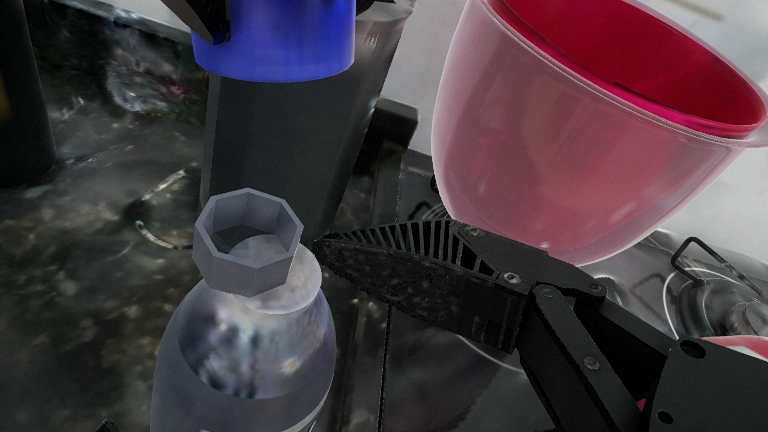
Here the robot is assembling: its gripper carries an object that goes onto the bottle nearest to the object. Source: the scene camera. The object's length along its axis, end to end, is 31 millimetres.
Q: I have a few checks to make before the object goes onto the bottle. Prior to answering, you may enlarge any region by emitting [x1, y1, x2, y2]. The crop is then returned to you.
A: [60, 0, 430, 370]
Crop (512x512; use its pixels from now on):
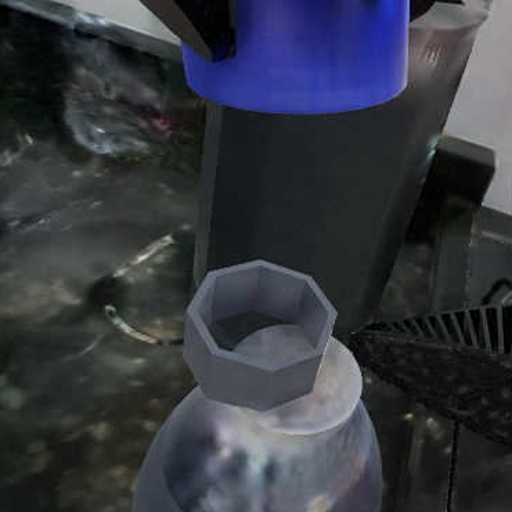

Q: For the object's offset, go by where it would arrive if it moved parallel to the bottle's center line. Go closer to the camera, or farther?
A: Closer.

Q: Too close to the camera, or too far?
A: Too far.

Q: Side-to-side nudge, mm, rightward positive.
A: 1.5 mm

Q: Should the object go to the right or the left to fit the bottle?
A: It should go to the right.

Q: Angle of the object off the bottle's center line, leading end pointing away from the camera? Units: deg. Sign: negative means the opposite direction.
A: -13

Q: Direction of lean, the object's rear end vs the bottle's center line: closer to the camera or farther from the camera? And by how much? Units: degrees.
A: 13° farther

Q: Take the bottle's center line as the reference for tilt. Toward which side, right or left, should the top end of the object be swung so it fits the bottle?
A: right

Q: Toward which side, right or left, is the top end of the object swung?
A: left

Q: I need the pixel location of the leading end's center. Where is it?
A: [300, 80]

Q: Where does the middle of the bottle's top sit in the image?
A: [265, 311]

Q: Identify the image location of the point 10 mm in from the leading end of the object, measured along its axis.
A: [295, 3]

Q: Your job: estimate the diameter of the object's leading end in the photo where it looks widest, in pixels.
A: 221

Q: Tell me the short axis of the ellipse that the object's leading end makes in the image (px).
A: 63

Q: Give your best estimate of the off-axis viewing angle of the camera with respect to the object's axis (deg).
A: 74

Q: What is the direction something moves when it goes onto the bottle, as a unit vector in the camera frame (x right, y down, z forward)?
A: [-0.32, 0.66, 0.68]

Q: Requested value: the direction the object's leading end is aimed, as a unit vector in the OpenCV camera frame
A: [-0.06, 0.83, 0.55]

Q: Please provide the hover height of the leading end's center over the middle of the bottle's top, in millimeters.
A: 38.0

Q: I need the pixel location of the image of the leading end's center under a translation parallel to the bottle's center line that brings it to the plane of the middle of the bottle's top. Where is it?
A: [264, 269]
